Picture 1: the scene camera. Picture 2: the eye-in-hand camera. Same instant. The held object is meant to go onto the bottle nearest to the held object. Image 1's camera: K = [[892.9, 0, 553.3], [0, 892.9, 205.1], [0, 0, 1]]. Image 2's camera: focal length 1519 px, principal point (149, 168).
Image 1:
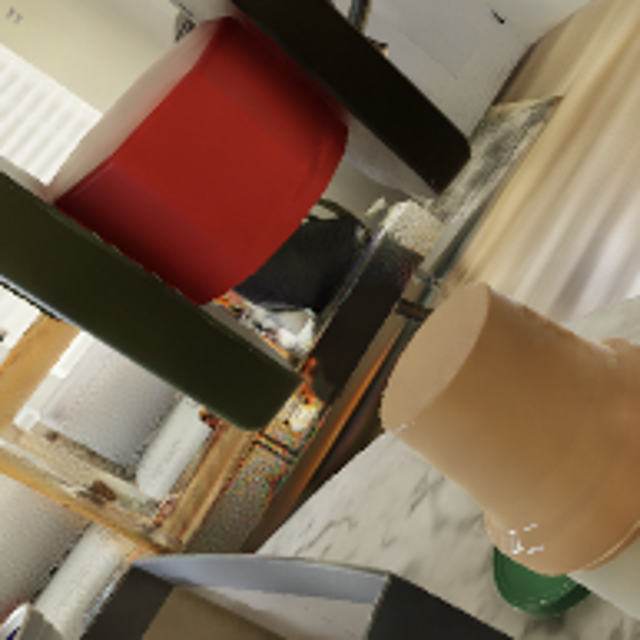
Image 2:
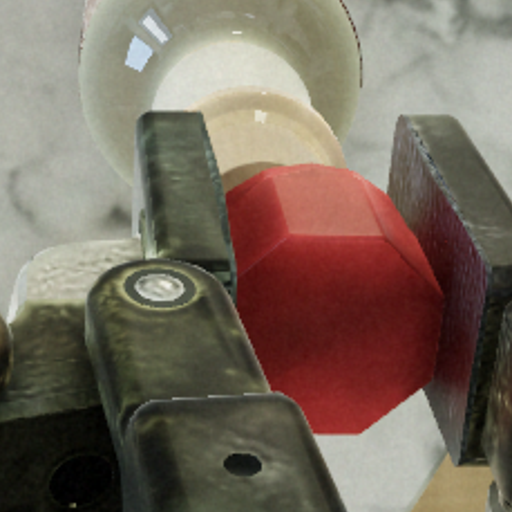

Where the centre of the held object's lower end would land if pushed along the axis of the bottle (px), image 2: (280, 203)
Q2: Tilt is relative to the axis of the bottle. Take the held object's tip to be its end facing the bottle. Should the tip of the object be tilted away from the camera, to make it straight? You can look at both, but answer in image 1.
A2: No
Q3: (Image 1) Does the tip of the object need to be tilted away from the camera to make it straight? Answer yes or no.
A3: no
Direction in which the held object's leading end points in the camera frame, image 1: [0.61, 0.62, 0.49]
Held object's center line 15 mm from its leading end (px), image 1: (132, 106)
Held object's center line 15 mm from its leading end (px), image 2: (325, 341)
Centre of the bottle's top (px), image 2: (261, 232)
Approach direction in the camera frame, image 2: [-0.02, -0.27, 0.96]
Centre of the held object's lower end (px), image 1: (260, 210)
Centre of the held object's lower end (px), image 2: (300, 263)
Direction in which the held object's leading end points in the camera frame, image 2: [-0.07, -0.45, 0.89]
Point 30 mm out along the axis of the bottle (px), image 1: (175, 177)
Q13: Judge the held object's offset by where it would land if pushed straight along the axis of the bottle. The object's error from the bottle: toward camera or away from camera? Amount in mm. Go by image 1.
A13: Away from camera, 4 mm.
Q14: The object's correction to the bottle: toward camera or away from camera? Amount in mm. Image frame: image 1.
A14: Toward camera, 4 mm.
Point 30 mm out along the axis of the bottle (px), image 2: (286, 323)
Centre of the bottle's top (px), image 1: (433, 352)
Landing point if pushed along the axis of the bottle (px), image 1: (434, 330)
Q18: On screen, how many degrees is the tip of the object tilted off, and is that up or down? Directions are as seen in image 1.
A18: 4°, down
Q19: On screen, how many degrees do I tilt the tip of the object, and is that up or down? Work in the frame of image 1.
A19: 4°, up
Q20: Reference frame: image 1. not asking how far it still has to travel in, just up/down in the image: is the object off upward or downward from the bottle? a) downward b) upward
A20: b
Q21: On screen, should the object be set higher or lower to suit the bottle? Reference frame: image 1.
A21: lower
